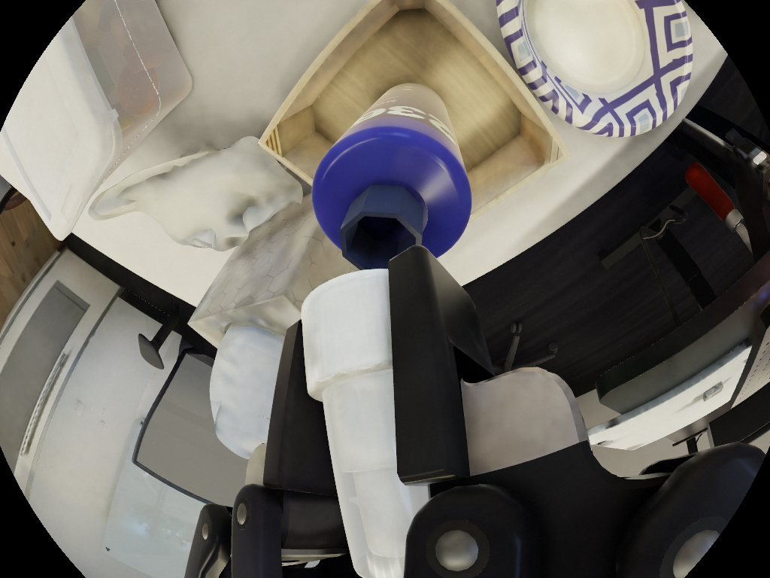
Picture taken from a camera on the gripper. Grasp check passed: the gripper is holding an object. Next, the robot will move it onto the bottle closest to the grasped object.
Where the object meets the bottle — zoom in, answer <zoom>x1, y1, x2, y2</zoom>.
<zoom>140, 90, 580, 530</zoom>
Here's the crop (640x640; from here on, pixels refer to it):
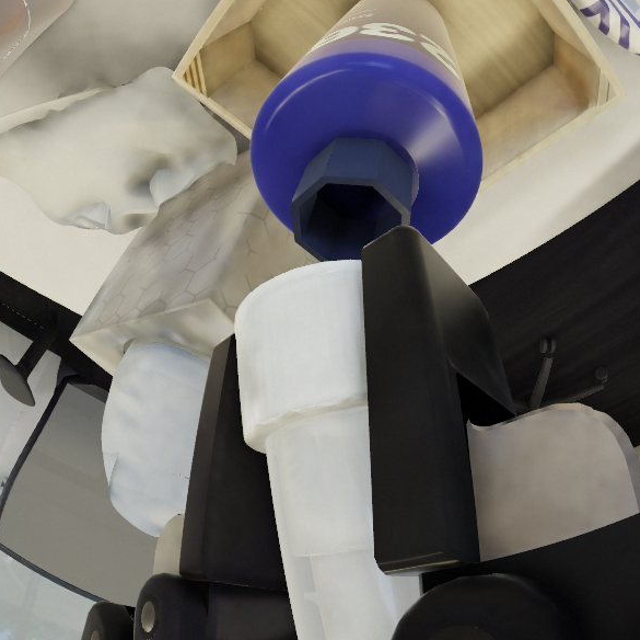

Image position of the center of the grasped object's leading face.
(330, 318)

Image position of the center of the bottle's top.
(349, 228)

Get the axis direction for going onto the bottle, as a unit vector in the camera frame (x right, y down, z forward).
[0.13, -0.72, 0.68]

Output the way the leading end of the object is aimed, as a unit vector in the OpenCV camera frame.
[-0.19, -0.82, 0.54]

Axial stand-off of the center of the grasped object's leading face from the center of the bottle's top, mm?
19.1 mm

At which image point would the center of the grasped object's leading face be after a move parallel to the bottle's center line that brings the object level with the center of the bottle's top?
(348, 235)

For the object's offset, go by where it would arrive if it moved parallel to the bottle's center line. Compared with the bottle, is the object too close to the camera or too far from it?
Too far

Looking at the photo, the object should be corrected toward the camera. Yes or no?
Yes

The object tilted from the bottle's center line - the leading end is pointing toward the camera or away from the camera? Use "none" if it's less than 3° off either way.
Toward
